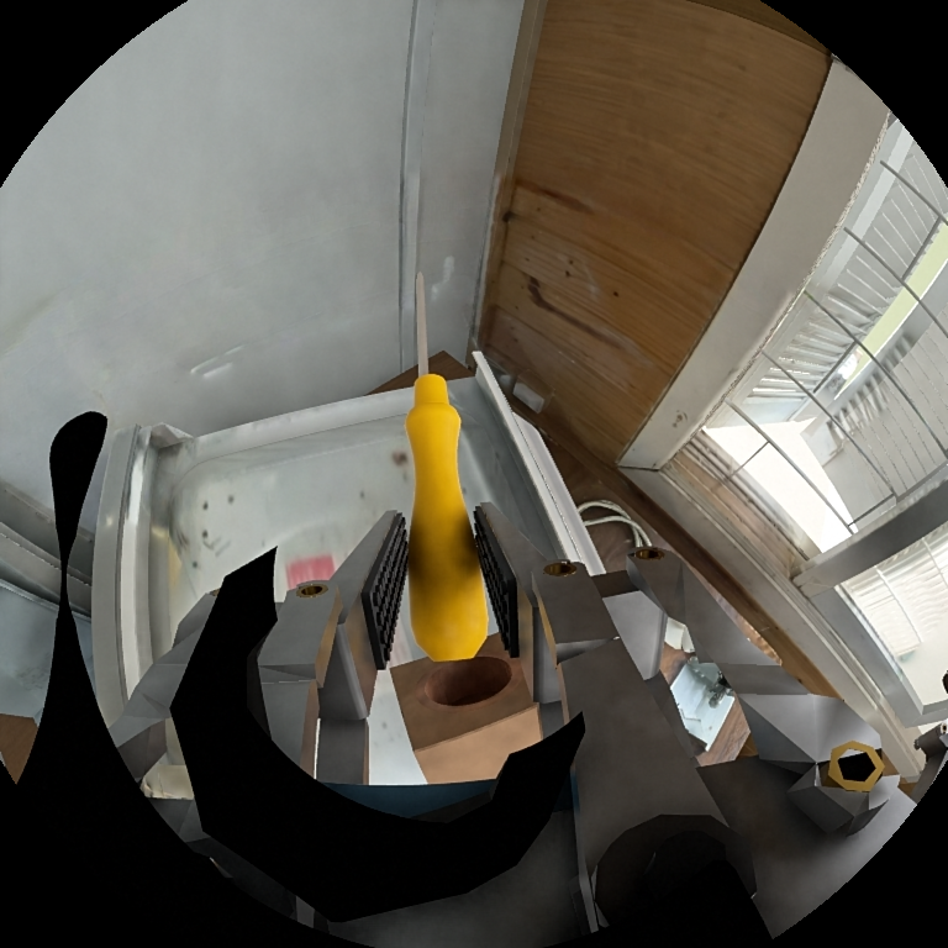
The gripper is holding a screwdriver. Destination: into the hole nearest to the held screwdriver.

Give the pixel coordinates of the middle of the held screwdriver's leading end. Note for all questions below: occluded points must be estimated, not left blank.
(453, 659)

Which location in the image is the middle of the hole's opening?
(468, 679)

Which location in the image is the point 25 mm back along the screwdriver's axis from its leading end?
(445, 593)

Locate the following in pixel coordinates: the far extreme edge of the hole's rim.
(461, 659)

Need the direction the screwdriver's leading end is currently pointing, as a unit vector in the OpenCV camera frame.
[0.12, 0.90, -0.43]

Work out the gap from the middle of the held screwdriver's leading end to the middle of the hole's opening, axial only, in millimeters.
11.0 mm

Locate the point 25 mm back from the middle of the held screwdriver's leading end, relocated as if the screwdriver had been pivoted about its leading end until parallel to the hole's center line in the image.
(435, 598)

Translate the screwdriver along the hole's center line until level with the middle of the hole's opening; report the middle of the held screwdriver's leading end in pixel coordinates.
(460, 683)

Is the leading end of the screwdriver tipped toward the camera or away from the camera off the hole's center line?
Toward

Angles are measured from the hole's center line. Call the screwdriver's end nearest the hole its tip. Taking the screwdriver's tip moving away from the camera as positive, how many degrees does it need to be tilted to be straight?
26.6°

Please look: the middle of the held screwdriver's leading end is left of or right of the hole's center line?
Left

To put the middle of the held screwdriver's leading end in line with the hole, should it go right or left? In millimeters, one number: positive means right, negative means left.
3.1

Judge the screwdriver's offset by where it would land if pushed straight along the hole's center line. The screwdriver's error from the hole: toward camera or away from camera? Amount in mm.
Toward camera, 1.8 mm.

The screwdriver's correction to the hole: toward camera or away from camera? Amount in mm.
Away from camera, 1.8 mm.

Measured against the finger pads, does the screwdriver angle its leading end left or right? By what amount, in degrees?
Right, 0.8°
